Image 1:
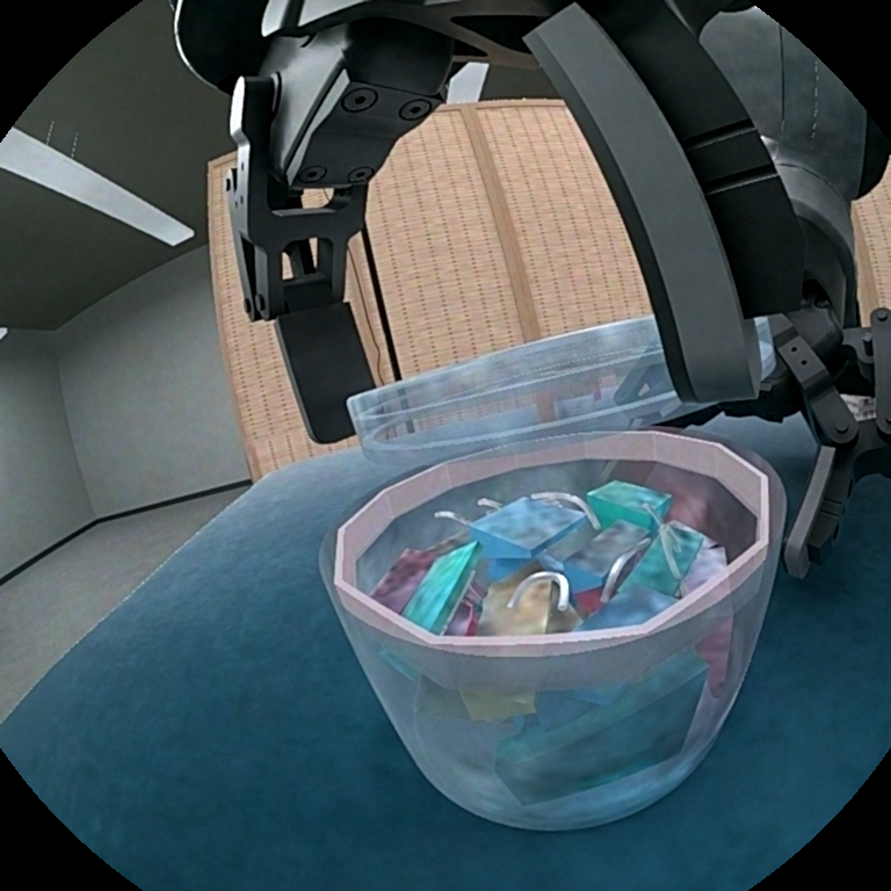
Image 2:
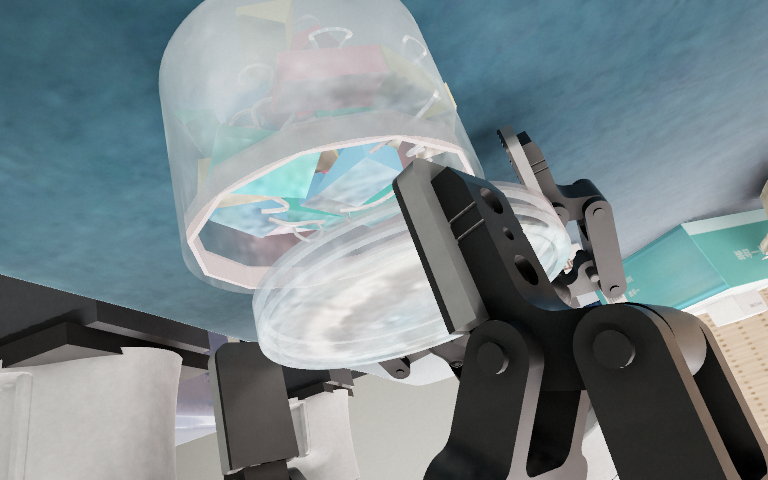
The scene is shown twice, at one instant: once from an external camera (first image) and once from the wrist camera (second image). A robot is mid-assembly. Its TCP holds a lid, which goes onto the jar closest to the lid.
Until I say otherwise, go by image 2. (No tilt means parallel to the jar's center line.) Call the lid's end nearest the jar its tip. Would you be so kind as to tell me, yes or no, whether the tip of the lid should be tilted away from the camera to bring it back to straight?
No
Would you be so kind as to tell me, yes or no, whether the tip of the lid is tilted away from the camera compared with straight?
Yes
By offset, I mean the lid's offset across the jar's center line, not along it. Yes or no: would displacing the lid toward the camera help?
Yes
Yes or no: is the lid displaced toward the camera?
No
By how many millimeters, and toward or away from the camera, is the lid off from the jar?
11.4 mm away from the camera.
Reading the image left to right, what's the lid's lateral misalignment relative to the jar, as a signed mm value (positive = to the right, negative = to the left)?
+16.1 mm
